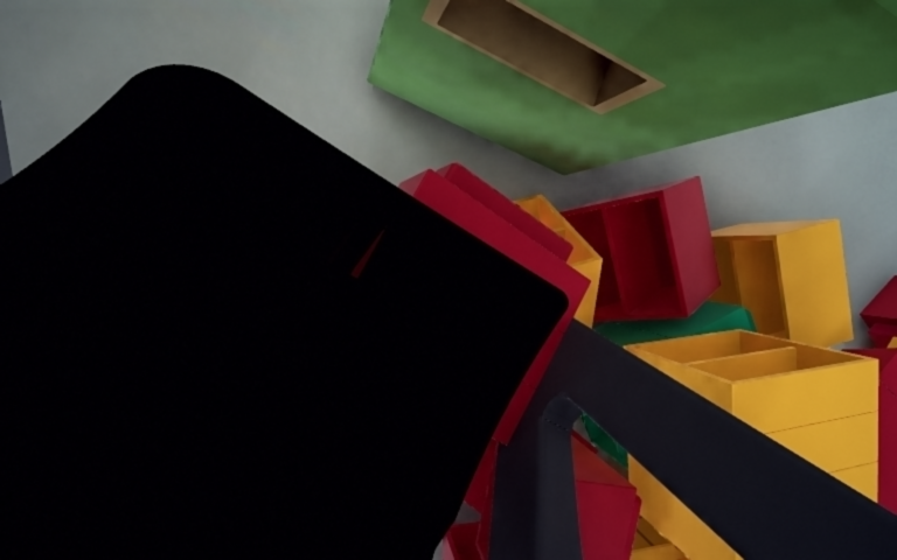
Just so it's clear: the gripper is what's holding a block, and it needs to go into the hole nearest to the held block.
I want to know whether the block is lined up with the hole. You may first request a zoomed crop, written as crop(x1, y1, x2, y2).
crop(290, 0, 770, 480)
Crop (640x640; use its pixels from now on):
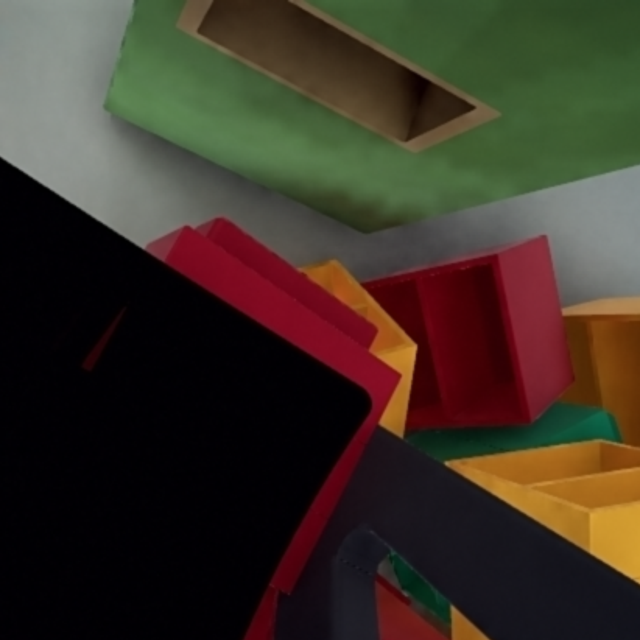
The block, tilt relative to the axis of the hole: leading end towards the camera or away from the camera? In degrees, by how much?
7 degrees away
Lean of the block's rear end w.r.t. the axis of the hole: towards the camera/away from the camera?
towards
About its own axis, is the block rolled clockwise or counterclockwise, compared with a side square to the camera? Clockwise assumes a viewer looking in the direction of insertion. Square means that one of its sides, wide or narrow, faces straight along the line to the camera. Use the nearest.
clockwise
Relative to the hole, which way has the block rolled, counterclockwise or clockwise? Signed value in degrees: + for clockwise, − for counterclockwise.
+5
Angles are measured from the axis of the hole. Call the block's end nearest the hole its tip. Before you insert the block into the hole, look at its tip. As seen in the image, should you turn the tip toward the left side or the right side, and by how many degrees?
The left side, 8 degrees
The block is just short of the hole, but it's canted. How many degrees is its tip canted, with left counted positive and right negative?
-8°
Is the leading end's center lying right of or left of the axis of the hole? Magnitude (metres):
0.004 m right
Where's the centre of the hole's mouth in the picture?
(330, 68)
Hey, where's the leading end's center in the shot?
(289, 276)
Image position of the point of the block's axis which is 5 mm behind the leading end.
(270, 311)
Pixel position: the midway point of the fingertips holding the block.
(225, 391)
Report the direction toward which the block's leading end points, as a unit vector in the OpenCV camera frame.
[0.48, -0.87, 0.13]
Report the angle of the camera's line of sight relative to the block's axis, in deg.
72
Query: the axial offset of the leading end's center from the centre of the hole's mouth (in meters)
0.026
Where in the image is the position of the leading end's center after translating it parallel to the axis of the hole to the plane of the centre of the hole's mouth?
(364, 82)
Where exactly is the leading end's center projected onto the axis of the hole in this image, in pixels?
(255, 263)
